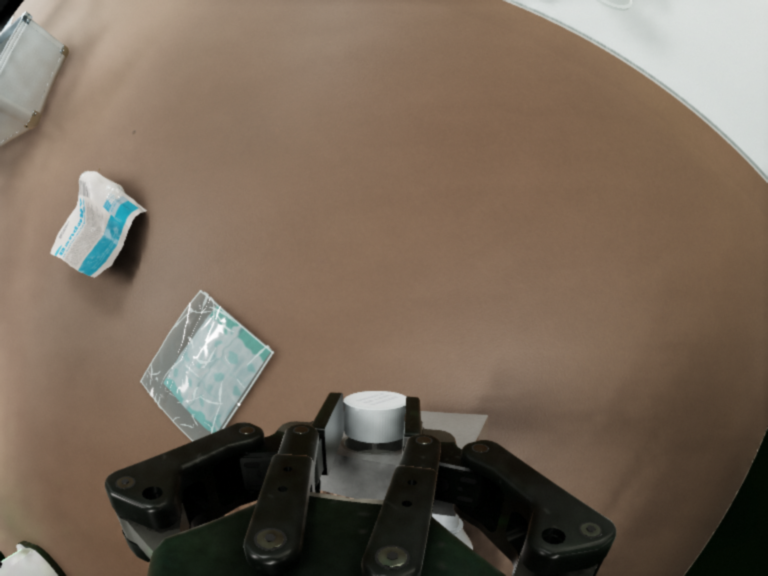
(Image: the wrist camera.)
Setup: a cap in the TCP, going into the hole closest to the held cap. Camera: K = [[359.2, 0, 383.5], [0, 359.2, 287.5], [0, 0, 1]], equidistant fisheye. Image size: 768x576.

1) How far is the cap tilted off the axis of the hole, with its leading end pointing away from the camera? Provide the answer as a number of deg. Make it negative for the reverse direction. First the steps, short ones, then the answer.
If it were straight, the cap would be seen about 72° from end-on
It's seen about 69° from end-on
Its rear end leans 72 - 69 = 3° towards the camera, so its leading end points away from the camera
Answer: 3
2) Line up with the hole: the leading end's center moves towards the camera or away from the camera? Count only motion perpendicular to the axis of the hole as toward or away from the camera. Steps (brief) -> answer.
Leading end at (376, 430), hole at (375, 442)
Gap along the axis ≈ 8.9 mm
Pushed straight in, it lands at (376, 448)
Its miss has a component of 5.9 px towards the camera
Scale that way ≈ 0.69 px/mm
Offset = 5.9 / 0.69 = 8.6 mm
Answer: away
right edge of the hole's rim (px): (407, 442)
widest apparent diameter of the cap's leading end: 65 px
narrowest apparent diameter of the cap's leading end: 23 px
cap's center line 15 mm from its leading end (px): (376, 400)
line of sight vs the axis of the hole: 71°
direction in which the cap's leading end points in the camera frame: [0.00, 1.00, -0.03]
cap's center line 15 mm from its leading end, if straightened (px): (376, 399)
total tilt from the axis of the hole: 4°
